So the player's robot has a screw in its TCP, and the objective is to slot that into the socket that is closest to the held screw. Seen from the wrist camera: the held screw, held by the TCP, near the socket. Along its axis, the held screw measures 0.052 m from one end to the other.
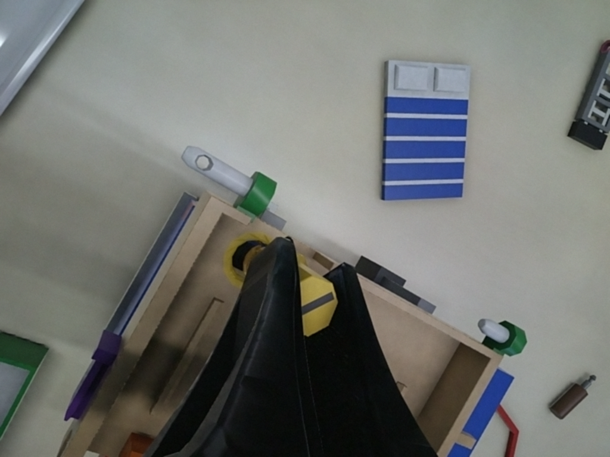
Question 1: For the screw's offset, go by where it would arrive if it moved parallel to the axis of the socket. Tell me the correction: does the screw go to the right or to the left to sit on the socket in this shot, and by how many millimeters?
To the left, 2 millimeters

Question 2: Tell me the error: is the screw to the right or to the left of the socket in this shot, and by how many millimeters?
To the right, 2 millimeters

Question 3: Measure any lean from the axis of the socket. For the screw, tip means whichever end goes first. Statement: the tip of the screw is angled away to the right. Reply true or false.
false

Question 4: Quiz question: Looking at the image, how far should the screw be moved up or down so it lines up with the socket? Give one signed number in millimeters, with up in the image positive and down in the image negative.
-1 mm

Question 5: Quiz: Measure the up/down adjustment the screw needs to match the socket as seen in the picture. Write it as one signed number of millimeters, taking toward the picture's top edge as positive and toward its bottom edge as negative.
-1 mm

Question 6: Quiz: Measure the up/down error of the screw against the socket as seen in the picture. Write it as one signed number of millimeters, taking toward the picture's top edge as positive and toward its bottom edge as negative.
+1 mm
